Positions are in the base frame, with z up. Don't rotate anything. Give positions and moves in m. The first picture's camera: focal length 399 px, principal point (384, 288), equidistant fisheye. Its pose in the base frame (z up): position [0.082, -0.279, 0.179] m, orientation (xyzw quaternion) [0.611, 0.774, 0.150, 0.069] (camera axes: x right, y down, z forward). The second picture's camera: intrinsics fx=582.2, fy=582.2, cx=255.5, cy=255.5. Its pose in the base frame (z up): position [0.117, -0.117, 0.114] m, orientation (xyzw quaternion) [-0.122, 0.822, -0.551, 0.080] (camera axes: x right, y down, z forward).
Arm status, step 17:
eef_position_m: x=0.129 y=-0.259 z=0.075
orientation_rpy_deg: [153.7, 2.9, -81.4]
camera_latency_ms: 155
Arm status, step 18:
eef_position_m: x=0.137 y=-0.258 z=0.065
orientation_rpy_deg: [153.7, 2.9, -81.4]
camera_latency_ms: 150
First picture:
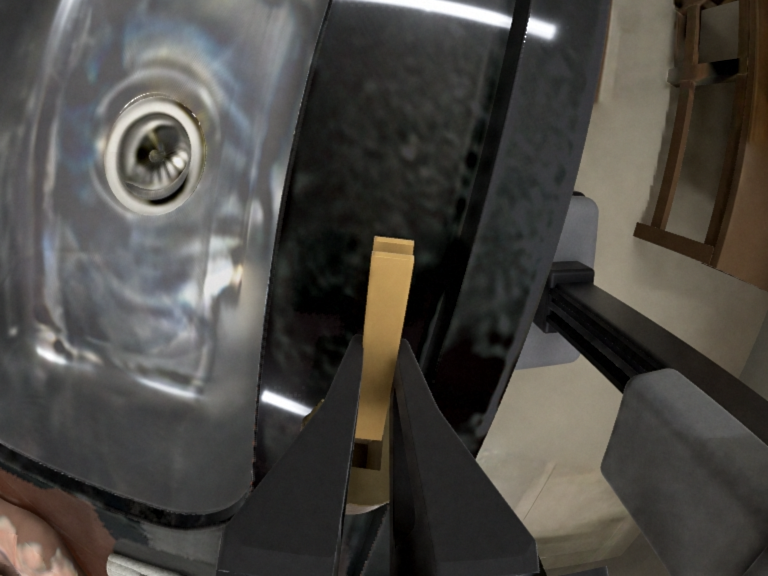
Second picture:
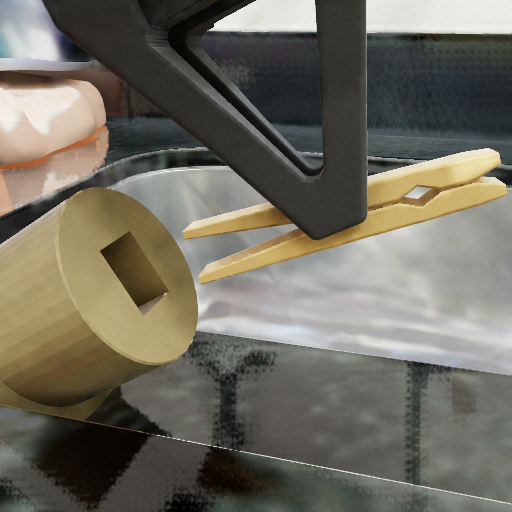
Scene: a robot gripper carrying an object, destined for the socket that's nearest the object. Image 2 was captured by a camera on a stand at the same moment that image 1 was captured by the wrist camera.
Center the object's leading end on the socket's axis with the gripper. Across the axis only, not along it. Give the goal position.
x=0.139 y=-0.256 z=0.068
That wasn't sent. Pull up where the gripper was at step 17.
x=0.129 y=-0.259 z=0.075
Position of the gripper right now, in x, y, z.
x=0.137 y=-0.258 z=0.065
